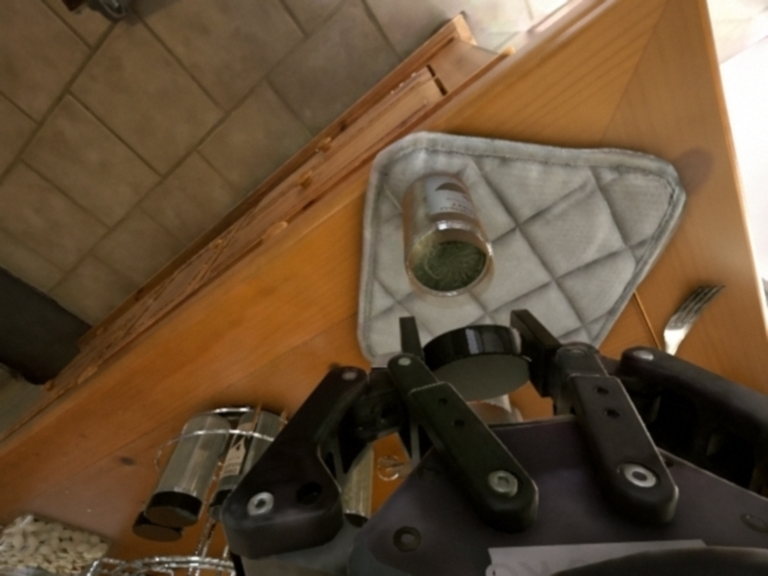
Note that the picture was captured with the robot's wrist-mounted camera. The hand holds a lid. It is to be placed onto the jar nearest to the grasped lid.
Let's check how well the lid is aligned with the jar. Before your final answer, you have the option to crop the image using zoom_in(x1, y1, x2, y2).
zoom_in(350, 200, 590, 440)
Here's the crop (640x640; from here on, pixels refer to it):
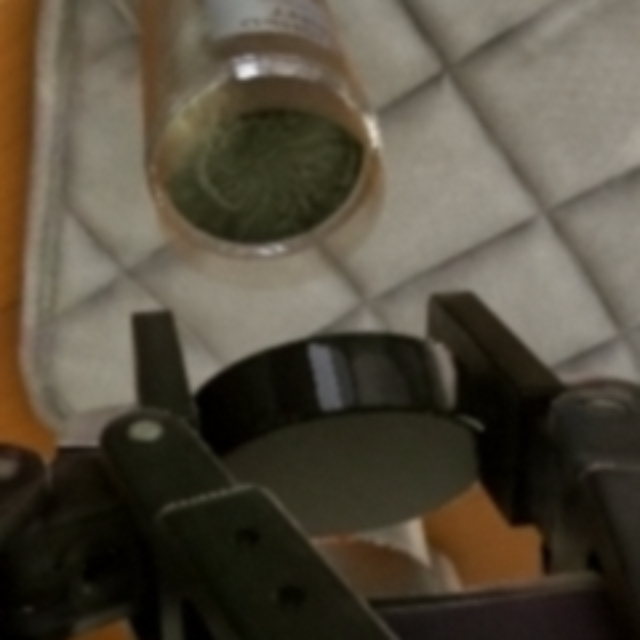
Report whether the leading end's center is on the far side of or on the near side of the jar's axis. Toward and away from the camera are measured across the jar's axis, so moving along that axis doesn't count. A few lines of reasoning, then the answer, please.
Leading end at (323, 409), jar at (269, 203)
Gap along the axis ≈ 34.7 mm
Pushed straight on, it lands at (293, 271)
Its miss has a component of 71.8 px to the far side
Scale that way ≈ 4.38 px/mm
Offset = 71.8 / 4.38 = 16.4 mm
Final answer: Far side
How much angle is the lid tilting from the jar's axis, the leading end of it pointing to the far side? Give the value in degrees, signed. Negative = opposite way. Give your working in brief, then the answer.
If it were straight, the lid would be seen about 48° from end-on
It's seen about 63° from end-on
Its tail end leans 63 - 48 = 15° to the far side, so its leading end points to the near side
Final answer: -15
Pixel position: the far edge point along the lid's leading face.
(335, 469)
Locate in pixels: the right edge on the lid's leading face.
(471, 382)
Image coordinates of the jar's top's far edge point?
(288, 288)
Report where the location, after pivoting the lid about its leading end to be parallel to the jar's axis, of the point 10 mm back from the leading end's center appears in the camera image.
(334, 459)
